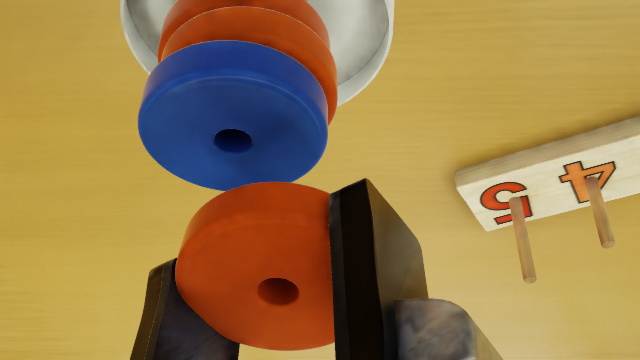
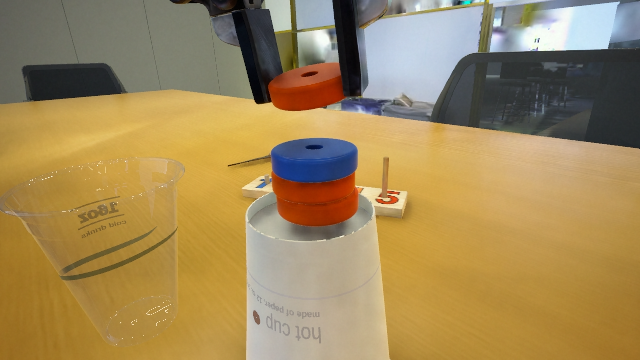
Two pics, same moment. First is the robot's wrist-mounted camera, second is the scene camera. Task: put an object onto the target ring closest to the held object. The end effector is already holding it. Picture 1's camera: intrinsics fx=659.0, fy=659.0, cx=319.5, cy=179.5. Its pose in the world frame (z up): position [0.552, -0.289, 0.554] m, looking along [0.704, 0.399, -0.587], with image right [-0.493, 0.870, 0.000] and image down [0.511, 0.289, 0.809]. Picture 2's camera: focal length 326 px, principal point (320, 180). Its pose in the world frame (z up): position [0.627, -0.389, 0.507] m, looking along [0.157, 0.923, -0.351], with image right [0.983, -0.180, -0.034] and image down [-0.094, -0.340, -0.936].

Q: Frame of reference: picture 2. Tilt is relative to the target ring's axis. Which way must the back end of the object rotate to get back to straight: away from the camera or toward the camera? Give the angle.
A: Away from the camera, 10.8°

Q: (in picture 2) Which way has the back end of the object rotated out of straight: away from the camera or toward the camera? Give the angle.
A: Toward the camera, 10.8°

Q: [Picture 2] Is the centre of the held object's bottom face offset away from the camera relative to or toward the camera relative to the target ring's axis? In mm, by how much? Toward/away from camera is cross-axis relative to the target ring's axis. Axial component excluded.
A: 13 mm away

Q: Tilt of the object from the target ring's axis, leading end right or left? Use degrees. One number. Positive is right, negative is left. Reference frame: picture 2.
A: 9.2

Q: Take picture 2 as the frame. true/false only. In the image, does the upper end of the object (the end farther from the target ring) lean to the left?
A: true
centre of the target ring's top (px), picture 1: (233, 142)
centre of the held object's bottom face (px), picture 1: (282, 252)
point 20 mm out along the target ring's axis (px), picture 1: (224, 228)
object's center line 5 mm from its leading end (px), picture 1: (280, 272)
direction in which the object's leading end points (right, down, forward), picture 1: [0.04, -0.64, 0.76]
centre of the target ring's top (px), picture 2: (314, 146)
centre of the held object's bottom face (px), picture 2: (313, 96)
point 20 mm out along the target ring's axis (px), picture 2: (312, 99)
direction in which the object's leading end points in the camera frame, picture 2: [0.19, 0.84, 0.52]
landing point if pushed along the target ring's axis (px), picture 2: (315, 139)
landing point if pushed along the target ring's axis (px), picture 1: (285, 169)

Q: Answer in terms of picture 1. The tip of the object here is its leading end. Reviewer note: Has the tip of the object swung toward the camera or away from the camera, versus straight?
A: The tip has swung 13.5° away from the camera.

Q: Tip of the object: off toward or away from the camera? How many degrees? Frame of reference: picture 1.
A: Away, 13.5°
